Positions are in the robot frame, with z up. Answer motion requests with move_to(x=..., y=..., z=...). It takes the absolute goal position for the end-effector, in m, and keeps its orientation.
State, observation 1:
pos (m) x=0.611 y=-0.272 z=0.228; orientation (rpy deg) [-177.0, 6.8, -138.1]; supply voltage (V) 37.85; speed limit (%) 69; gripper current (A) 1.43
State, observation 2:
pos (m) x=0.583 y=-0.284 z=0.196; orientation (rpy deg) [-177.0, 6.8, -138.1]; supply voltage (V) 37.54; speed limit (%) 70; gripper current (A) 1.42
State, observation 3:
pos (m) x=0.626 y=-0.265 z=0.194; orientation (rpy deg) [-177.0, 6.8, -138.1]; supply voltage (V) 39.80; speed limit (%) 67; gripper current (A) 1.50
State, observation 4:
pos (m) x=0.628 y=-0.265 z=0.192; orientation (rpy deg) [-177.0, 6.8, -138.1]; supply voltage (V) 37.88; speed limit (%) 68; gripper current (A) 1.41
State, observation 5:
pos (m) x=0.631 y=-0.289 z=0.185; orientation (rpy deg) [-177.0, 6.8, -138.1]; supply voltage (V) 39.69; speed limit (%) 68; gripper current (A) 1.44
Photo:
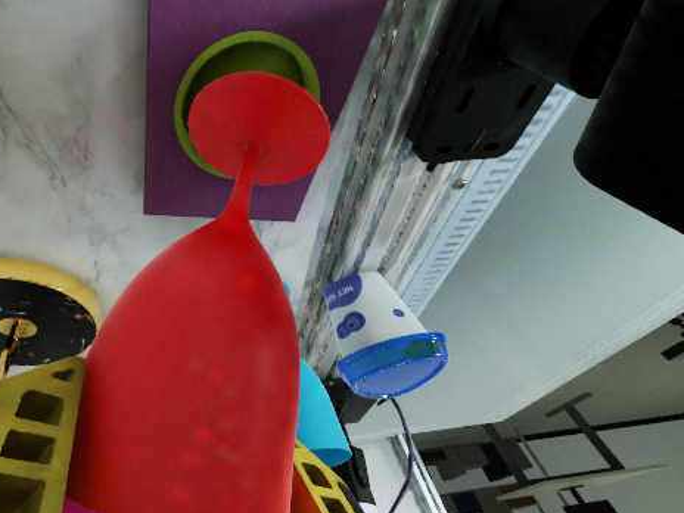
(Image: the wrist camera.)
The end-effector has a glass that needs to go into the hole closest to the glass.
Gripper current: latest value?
1.44 A
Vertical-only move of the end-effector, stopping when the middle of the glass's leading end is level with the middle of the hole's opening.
move_to(x=0.631, y=-0.289, z=0.158)
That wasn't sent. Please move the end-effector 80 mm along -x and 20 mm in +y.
move_to(x=0.551, y=-0.269, z=0.185)
